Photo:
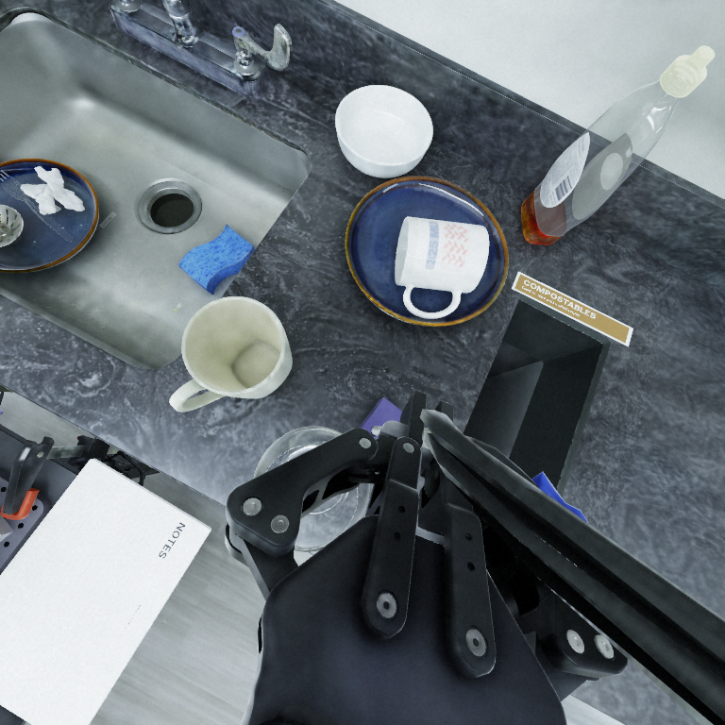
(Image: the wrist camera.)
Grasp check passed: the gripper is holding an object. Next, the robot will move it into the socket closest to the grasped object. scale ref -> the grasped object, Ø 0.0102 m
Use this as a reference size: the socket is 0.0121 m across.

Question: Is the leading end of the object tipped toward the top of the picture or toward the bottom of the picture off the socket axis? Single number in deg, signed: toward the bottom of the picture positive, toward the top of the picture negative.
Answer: -1
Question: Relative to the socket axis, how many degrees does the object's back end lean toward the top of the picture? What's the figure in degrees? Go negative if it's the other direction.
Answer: -1
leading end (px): [375, 430]
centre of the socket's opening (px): [376, 431]
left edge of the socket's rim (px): [370, 431]
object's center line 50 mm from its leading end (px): [382, 431]
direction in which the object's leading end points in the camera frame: [-0.08, 0.20, 0.98]
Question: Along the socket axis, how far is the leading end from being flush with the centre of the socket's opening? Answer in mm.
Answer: Unclear from nearly end-on: probably 0 to 6 mm. A look from the side would help.
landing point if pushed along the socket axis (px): [375, 430]
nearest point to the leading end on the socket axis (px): [376, 431]
